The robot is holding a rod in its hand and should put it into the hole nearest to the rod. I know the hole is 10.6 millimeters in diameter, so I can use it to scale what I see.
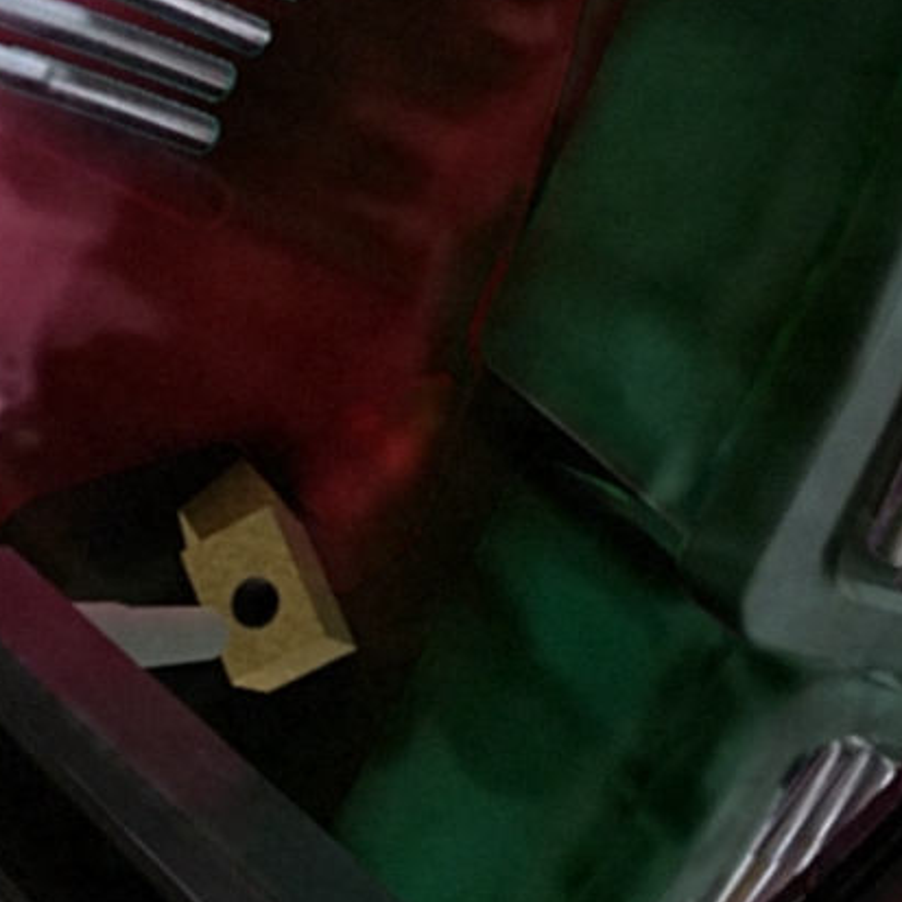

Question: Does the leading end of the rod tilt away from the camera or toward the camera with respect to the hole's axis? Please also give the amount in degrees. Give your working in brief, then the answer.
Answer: Leading end at [207, 633]
30 mm back along its center line: [135, 638]
If it were straight, that would be at [134, 611]
The difference has a component of 8.1 px toward the camera
At about 5.26 px/mm, that's 8.1 / 5.26 = 1.5 mm
Its back end leans asin(1.5 / 30) = 3° that way, so its leading end points away from the camera
Answer: 3° away

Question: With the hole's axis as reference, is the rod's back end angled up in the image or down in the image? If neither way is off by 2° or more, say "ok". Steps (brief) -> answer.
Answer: Leading end at [207, 633]
30 mm back along its center line: [135, 638]
If it were straight, that would be at [134, 611]
The difference has a component of 24.8 px down in the image
At about 6.0 px/mm, that's 24.8 / 6.0 = 4.1 mm
Its back end leans asin(4.1 / 30) = 8° that way, so its leading end points up in the image
Answer: down

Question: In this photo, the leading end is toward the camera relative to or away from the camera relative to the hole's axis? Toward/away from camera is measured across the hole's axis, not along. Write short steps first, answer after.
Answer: Leading end at [207, 633], hole at [255, 603]
Gap along the axis ≈ 25.9 mm
Pushed straight in, it lands at [257, 647]
Its miss has a component of 16.6 px toward the camera
Scale that way ≈ 4.3 px/mm
Offset = 16.6 / 4.3 = 3.9 mm
Answer: toward
